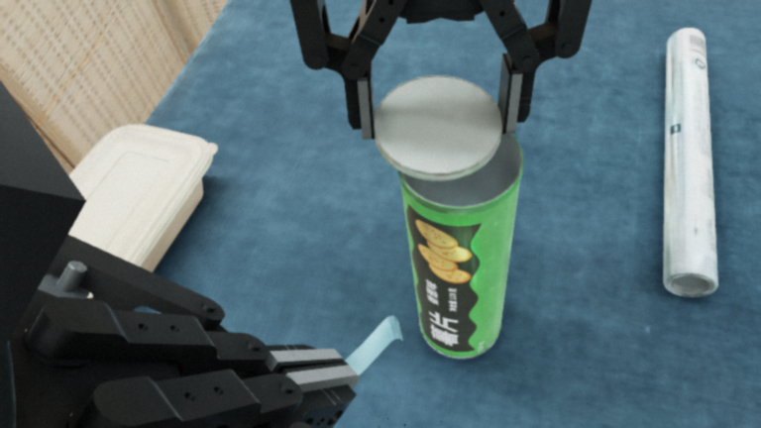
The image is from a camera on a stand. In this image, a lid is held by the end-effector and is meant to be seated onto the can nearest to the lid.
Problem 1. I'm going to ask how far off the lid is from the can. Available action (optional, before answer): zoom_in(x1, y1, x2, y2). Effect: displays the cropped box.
zoom_in(300, 0, 570, 270)
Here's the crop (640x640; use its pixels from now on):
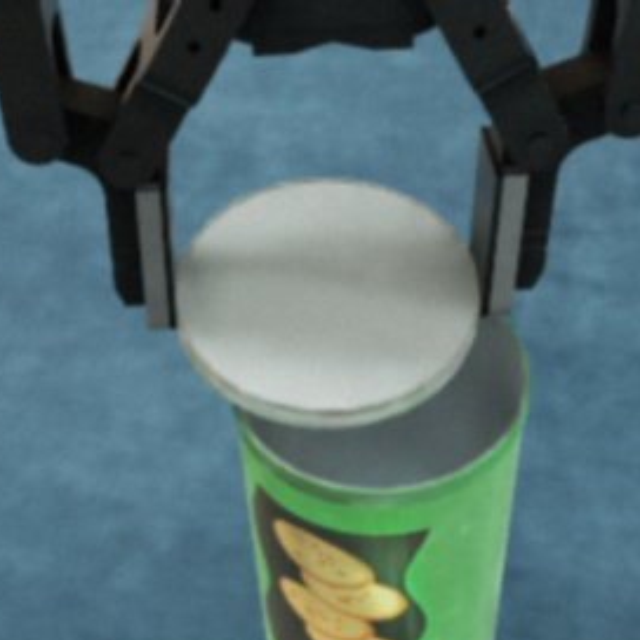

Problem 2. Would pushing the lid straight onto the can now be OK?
Not yet. Swing the lid's top 4° left and 5° farther from the camera, pivoting on its bottom. Move the lid 12 mm right and 16 mm closer to the camera. Then slide it straight on.
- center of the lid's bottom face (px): (325, 306)
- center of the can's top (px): (377, 374)
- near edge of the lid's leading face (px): (326, 429)
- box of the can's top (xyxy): [229, 269, 530, 492]
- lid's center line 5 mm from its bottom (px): (325, 292)
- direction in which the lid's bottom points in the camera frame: [0.06, 0.52, 0.85]
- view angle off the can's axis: 42°
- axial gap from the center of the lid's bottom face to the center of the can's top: 6 mm
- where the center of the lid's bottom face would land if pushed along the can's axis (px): (326, 324)
